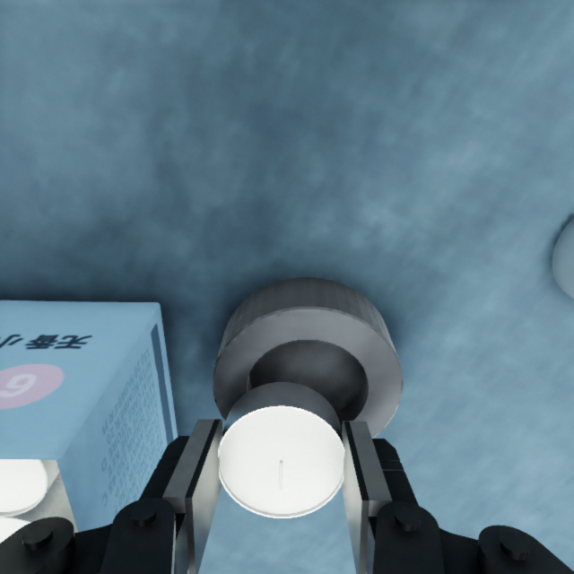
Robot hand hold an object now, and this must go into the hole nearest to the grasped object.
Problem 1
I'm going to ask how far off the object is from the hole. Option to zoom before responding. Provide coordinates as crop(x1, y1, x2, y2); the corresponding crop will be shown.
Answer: crop(100, 260, 400, 560)
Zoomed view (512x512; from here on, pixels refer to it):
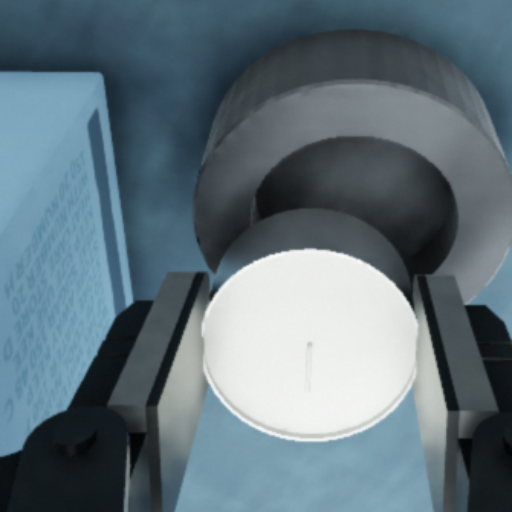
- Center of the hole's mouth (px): [354, 224]
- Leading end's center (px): [312, 297]
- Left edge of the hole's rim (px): [250, 223]
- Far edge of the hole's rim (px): [352, 302]
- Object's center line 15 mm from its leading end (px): [310, 349]
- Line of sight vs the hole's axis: 39°
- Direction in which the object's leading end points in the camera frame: [0.02, -0.25, 0.97]
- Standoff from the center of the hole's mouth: 5.9 mm
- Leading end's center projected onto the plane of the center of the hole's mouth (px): [313, 275]
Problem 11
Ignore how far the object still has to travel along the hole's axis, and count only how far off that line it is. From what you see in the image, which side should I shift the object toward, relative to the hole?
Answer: The right
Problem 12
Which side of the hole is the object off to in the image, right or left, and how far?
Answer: Left, 8.0 mm
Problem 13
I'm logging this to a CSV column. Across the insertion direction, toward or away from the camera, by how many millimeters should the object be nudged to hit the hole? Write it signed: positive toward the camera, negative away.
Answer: 12.8
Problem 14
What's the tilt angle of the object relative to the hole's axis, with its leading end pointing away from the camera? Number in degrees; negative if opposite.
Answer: 11
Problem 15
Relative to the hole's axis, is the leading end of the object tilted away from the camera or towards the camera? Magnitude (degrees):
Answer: Away, 11°
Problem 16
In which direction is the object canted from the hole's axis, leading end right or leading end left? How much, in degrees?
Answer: 0°
